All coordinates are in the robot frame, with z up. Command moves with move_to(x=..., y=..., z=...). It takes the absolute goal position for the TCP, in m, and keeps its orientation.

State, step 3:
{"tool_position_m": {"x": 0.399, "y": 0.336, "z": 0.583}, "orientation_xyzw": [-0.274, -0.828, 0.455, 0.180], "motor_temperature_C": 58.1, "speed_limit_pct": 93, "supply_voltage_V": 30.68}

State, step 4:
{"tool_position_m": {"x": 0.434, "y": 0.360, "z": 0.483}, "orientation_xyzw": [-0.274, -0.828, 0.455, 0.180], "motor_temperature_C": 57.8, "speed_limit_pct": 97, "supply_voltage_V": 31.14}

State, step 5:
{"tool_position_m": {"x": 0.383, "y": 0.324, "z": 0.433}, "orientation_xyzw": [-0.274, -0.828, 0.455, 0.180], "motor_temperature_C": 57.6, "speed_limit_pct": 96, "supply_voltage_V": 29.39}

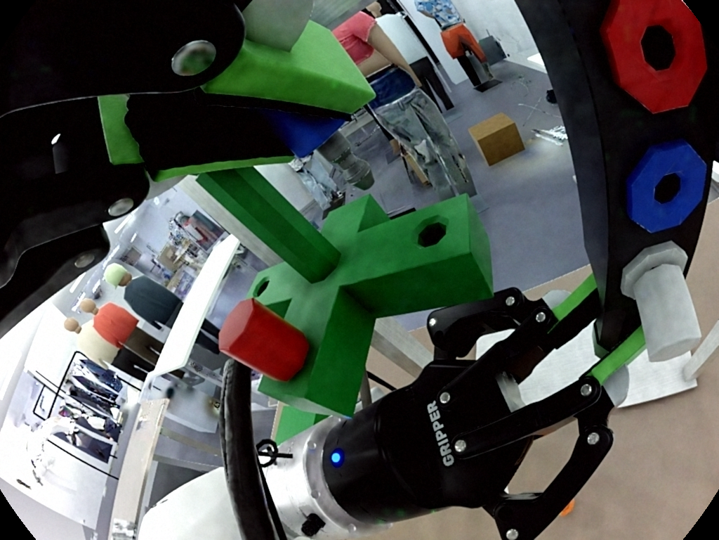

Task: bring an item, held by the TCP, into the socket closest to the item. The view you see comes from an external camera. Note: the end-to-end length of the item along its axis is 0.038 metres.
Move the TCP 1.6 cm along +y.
move_to(x=0.383, y=0.340, z=0.433)
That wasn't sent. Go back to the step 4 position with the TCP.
move_to(x=0.434, y=0.360, z=0.483)
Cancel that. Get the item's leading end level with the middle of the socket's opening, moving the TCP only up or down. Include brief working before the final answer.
Now at {"x": 0.383, "y": 0.324, "z": 0.433}
Move by {"x": 0.000, "y": 0.000, "z": -0.021}
x: 0.383 + 0.000 = 0.383
y: 0.324 + 0.000 = 0.324
z: 0.433 - 0.021 = 0.412
Answer: move_to(x=0.383, y=0.324, z=0.412)
